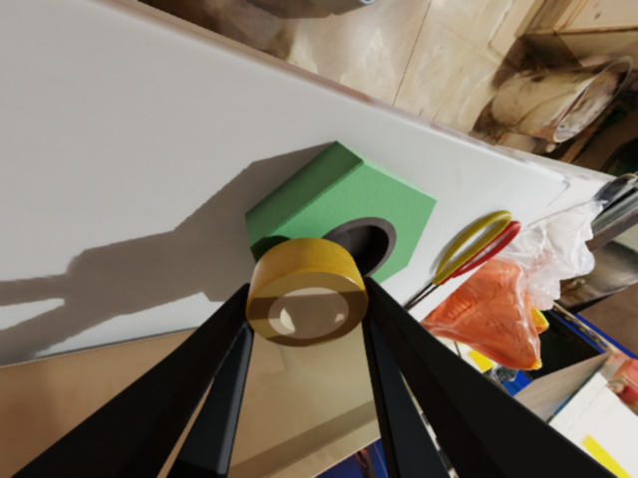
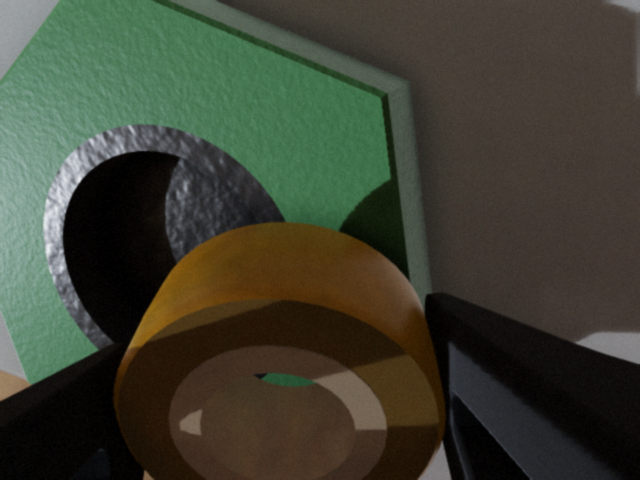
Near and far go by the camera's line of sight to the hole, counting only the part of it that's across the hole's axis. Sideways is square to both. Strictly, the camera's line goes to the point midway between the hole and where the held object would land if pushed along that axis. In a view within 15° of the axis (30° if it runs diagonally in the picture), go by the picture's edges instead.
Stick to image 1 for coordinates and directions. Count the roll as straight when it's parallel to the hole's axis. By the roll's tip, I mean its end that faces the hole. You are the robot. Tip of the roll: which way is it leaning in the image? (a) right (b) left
a

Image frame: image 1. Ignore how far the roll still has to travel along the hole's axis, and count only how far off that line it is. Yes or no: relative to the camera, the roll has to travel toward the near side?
No

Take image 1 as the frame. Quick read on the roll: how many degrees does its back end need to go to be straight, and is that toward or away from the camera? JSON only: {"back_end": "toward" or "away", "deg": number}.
{"back_end": "away", "deg": 14}

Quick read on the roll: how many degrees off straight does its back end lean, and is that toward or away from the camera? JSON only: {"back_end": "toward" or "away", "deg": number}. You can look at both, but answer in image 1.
{"back_end": "toward", "deg": 14}

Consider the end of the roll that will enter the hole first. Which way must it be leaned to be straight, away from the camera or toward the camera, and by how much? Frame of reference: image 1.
Toward the camera, 14°

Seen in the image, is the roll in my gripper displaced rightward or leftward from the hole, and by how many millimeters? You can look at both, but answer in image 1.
Leftward, 23 mm

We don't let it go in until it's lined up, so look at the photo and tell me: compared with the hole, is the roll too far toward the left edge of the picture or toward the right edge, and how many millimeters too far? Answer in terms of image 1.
Toward the left edge, 23 mm

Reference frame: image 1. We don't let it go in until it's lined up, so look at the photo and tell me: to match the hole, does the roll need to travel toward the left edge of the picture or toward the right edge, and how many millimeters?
Toward the right edge, 23 mm
